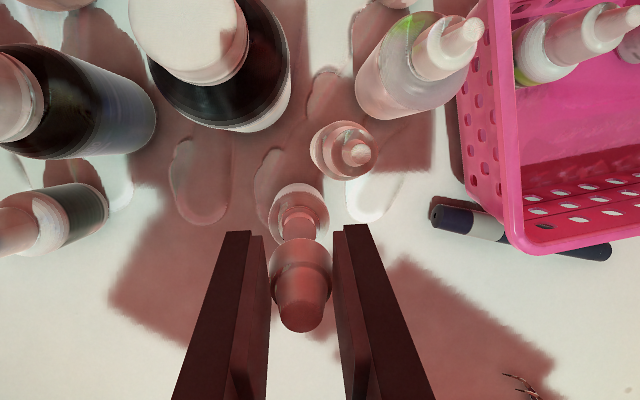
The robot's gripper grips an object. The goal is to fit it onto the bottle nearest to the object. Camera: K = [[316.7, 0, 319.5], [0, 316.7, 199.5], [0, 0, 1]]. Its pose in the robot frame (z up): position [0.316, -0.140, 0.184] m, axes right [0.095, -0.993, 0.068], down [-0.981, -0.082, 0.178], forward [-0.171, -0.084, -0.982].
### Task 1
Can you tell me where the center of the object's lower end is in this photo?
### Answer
[300, 266]
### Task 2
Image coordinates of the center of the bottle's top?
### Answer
[299, 233]
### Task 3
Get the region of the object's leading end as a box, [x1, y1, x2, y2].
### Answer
[268, 237, 332, 293]
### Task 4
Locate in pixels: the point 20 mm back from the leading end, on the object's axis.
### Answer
[301, 306]
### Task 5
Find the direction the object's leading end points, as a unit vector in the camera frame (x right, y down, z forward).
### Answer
[-0.07, -0.31, 0.95]
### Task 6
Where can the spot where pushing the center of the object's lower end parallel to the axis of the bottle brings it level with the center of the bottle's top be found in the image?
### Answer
[300, 234]
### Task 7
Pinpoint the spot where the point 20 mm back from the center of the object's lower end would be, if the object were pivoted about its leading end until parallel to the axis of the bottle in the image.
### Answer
[301, 297]
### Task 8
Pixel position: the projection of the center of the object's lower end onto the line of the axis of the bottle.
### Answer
[299, 265]
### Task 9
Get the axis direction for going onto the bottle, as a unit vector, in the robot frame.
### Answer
[0.00, 0.00, -1.00]
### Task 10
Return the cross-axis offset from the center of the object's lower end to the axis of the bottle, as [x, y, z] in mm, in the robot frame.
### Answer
[0.3, 0.3, 0.0]
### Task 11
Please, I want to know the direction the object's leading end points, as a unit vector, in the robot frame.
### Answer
[0.13, 0.01, -0.99]
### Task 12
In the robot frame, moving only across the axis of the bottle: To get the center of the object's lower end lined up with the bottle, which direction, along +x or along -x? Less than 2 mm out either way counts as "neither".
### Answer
neither
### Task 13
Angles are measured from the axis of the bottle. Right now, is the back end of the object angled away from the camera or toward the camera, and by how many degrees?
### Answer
Away from the camera, 8 degrees
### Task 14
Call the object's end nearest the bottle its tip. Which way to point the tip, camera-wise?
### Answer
Away from the camera.
